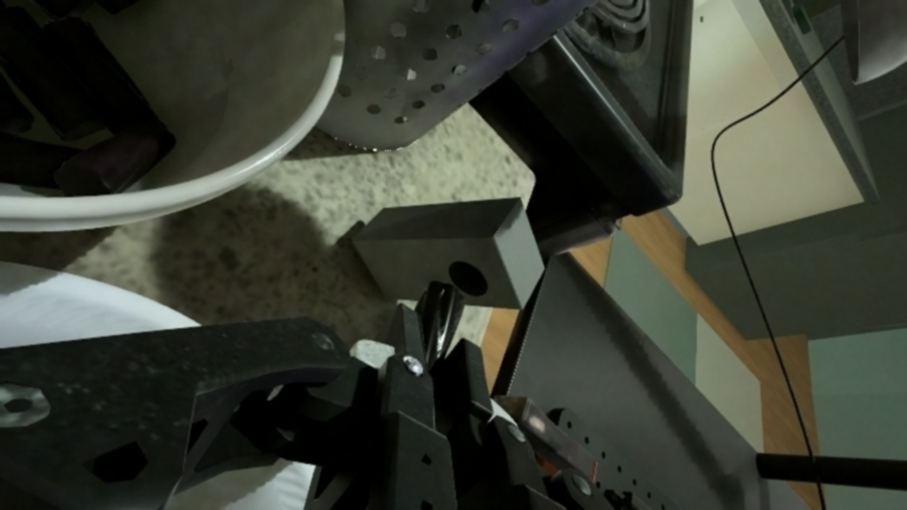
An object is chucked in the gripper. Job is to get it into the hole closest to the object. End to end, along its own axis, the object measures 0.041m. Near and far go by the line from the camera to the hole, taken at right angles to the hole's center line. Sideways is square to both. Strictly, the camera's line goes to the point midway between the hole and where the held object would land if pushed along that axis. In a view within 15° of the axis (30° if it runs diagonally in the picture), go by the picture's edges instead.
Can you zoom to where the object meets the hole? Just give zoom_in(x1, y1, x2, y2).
zoom_in(330, 180, 570, 420)
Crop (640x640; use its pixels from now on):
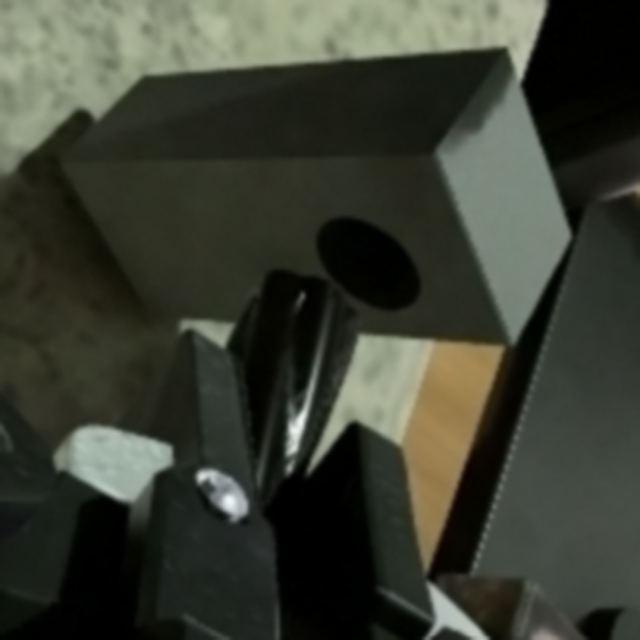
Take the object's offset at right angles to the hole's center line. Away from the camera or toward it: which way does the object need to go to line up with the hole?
away
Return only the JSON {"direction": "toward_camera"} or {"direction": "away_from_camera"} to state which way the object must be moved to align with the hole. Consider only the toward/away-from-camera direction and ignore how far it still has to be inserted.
{"direction": "away_from_camera"}
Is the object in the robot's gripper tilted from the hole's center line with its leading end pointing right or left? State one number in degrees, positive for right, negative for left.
-11
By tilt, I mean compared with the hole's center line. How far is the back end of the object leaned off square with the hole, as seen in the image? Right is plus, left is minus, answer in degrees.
11°
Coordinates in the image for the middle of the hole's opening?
(367, 264)
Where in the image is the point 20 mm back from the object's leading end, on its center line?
(259, 426)
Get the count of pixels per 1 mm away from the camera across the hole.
4.0
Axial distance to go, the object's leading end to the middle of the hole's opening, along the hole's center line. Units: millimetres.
21 mm
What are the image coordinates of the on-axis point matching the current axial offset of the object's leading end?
(302, 361)
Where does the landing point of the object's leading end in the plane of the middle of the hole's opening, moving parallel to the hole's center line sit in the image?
(376, 208)
